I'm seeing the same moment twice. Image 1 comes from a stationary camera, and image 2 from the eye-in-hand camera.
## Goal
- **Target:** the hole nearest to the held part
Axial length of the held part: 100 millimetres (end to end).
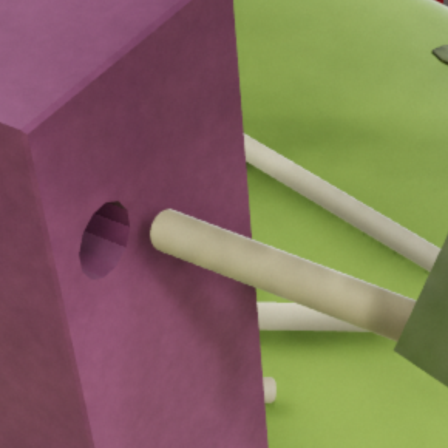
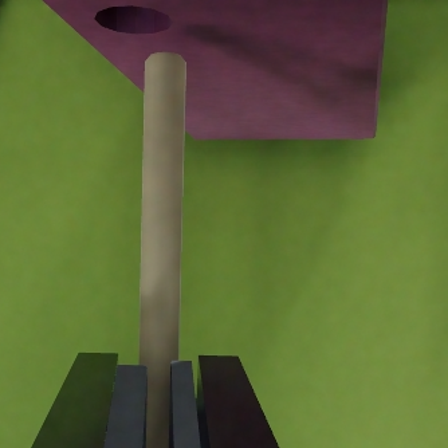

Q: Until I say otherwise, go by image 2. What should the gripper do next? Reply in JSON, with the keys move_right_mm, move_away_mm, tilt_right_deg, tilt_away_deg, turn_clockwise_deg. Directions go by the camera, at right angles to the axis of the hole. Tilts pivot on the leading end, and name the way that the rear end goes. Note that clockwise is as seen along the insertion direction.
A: {"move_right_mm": -3.4, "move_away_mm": 1.7, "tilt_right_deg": -1, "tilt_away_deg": 0, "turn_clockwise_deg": 0}
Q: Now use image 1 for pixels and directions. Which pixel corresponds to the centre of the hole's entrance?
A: (105, 240)
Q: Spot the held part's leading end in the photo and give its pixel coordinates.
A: (159, 227)
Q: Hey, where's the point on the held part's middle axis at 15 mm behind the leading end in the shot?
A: (290, 277)
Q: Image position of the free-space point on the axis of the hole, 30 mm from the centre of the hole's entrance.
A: (369, 345)
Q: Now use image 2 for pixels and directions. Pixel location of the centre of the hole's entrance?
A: (133, 20)
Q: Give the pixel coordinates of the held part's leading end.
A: (165, 57)
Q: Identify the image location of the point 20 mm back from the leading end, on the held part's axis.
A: (161, 255)
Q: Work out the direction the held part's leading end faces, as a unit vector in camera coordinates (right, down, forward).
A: [0.02, -1.00, -0.06]
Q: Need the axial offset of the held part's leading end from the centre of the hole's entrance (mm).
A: 4
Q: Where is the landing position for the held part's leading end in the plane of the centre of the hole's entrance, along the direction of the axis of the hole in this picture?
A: (167, 16)
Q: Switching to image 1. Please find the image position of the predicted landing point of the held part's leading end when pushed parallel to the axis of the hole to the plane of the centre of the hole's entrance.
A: (126, 215)
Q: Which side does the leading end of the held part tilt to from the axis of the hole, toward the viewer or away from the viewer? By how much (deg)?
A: 1° toward
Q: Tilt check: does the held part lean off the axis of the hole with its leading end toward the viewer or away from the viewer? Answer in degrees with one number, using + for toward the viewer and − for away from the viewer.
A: 1
